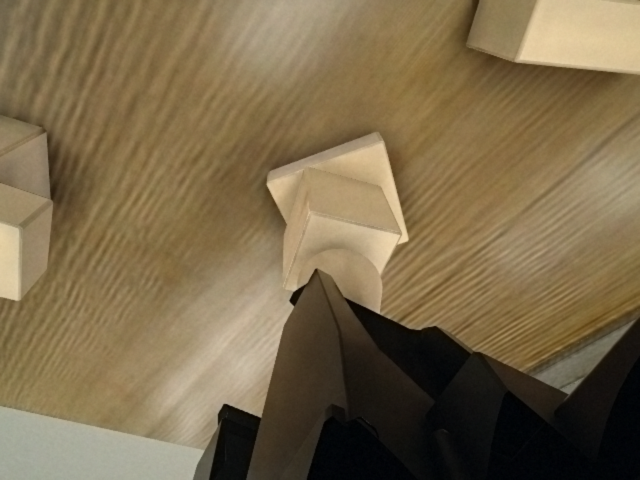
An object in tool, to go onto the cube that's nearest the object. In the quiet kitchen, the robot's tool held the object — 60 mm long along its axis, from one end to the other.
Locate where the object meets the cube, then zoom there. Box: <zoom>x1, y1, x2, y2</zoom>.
<zoom>200, 150, 430, 380</zoom>
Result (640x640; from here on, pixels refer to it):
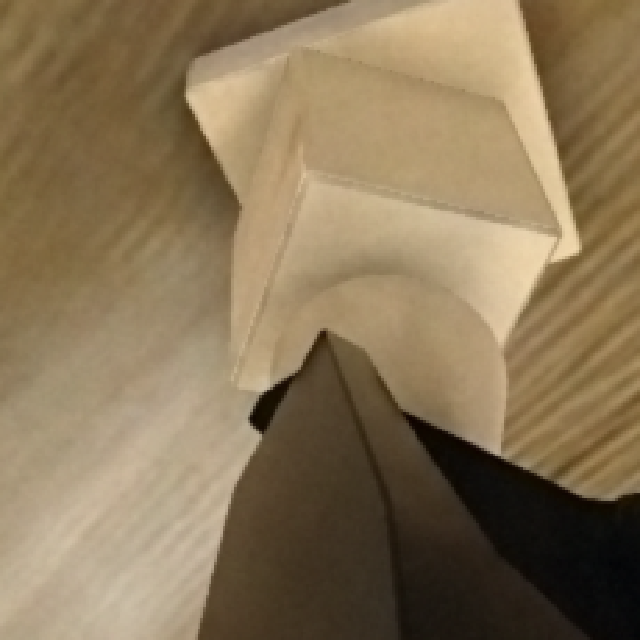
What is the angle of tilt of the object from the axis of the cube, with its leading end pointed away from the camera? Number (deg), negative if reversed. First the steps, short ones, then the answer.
Leading end at (387, 383)
10 mm back along its center line: (386, 432)
If it were straight, that would be at (400, 459)
The difference has a component of 23.5 px towards the camera
At about 7.16 px/mm, that's 23.5 / 7.16 = 3.3 mm
Its tail end leans asin(3.3 / 10) = 19° that way, so its leading end points away from the camera
So: 19
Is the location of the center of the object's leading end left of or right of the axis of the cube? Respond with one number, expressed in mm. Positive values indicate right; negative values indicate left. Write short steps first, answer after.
Leading end at (387, 383), cube at (390, 316)
Gap along the axis ≈ 9.4 mm
Pushed straight on, it lands at (376, 323)
Its miss has a component of 14.9 px left
Scale that way ≈ 9.03 px/mm
Offset = 14.9 / 9.03 = 1.7 mm
So: -1.7
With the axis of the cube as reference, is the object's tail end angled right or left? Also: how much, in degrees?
left, 5°
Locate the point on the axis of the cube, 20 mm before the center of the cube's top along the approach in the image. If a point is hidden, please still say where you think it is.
(417, 455)
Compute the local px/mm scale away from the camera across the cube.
6.8
